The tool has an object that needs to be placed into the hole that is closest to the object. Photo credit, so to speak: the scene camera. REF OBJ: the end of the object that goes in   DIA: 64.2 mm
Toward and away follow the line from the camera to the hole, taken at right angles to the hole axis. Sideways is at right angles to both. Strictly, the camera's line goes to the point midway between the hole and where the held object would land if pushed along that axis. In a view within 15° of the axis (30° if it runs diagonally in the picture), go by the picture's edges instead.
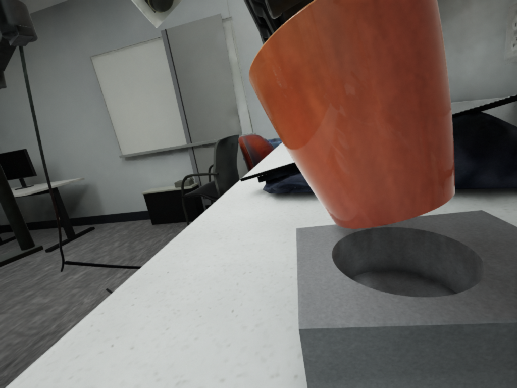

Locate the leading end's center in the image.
(389,208)

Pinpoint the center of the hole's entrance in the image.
(398,253)

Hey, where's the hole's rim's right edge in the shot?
(482,260)

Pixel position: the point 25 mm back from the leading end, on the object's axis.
(370,157)

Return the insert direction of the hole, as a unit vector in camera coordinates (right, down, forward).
[0.16, 0.95, 0.26]

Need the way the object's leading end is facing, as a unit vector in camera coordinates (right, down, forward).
[0.36, 0.93, 0.04]

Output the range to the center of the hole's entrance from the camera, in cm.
14.9 cm

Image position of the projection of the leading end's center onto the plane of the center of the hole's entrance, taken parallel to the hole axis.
(390,261)

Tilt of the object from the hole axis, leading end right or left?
right

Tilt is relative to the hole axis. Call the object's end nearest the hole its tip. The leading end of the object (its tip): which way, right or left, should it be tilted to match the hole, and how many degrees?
Left, 16°

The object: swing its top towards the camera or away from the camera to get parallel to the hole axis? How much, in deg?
6° towards

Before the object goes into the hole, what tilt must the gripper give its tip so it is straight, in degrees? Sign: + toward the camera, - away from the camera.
-6°

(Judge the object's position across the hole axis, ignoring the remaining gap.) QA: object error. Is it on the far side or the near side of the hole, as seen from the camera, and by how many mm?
Near side, 7.4 mm

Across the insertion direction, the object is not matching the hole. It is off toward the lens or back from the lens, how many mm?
Toward the lens, 7.4 mm.

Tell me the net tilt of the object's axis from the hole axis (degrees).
17
